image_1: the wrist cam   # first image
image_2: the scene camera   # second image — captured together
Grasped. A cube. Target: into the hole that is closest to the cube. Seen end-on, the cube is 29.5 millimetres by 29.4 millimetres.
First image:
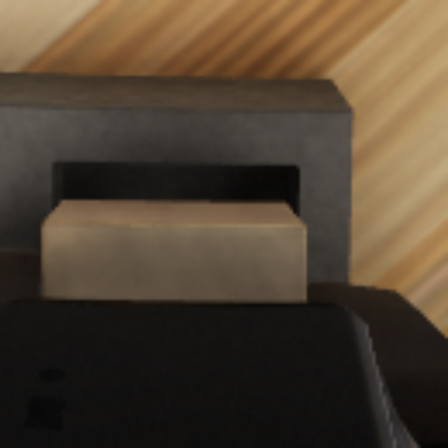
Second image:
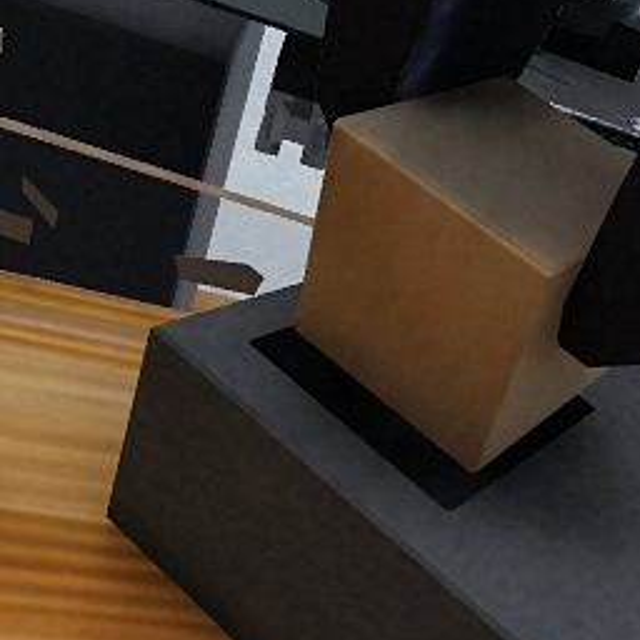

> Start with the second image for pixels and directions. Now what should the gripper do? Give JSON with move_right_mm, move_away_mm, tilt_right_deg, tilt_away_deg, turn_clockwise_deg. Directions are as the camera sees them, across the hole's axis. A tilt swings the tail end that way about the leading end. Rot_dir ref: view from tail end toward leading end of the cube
{"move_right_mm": -1.5, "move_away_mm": -2.7, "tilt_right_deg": 4, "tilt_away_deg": 7, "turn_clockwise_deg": 0}
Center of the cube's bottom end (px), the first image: (173, 311)
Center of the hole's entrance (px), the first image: (174, 282)
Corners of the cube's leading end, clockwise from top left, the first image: (61, 198), (286, 201), (285, 419), (61, 417)
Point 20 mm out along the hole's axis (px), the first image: (174, 325)
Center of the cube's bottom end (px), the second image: (461, 351)
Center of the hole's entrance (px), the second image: (436, 378)
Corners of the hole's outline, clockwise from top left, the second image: (246, 341), (426, 278), (596, 409), (449, 513)
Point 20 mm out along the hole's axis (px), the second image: (490, 251)
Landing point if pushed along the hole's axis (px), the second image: (452, 371)
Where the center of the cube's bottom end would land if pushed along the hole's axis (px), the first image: (173, 304)
